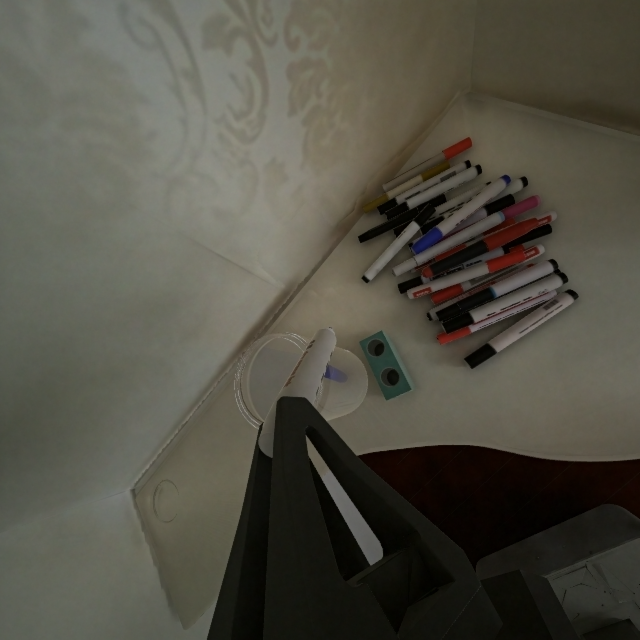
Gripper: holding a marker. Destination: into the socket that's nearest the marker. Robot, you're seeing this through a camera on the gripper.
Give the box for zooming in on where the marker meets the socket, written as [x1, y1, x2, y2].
[270, 270, 390, 390]
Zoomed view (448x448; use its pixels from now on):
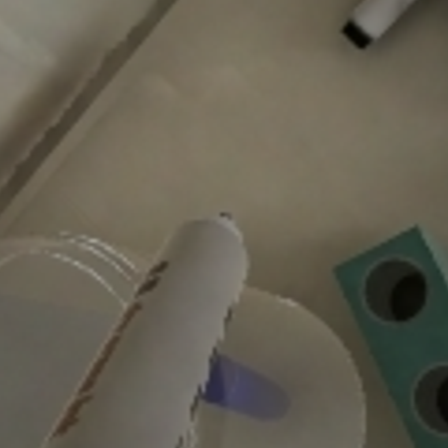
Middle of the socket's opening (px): [395, 290]
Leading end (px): [225, 217]
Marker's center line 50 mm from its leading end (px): [175, 322]
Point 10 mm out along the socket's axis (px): [388, 287]
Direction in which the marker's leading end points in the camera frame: [0.21, -0.33, 0.92]
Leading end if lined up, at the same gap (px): [242, 215]
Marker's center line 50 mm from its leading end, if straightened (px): [116, 165]
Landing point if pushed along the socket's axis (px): [383, 291]
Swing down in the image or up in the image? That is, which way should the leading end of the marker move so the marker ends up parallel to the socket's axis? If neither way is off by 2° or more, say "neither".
Down
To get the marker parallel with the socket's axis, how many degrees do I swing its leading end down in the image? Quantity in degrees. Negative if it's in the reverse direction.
32
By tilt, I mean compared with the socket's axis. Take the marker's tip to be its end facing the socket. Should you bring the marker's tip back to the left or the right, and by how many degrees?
The right, 9°
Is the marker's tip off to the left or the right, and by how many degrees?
The left, 9°
